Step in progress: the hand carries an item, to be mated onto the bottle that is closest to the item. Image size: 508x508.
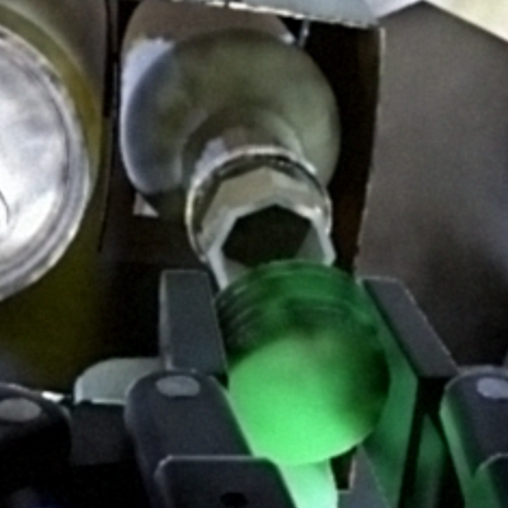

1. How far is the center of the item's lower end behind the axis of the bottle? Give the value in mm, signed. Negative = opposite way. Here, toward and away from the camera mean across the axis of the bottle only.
+4
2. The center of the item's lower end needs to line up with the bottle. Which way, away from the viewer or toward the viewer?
toward
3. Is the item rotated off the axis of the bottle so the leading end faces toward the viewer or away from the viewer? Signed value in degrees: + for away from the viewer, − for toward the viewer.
-11
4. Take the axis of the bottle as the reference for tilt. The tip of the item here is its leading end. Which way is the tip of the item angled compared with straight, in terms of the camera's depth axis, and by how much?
Toward the camera, 11°
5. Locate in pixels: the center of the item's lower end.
(286, 325)
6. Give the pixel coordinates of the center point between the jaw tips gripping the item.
(276, 328)
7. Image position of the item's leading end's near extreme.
(264, 258)
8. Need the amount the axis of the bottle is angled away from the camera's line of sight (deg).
24
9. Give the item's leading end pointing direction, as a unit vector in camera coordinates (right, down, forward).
[0.02, -0.55, 0.84]
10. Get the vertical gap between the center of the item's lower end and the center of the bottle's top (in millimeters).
18
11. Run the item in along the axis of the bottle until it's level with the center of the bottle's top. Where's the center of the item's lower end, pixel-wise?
(271, 277)
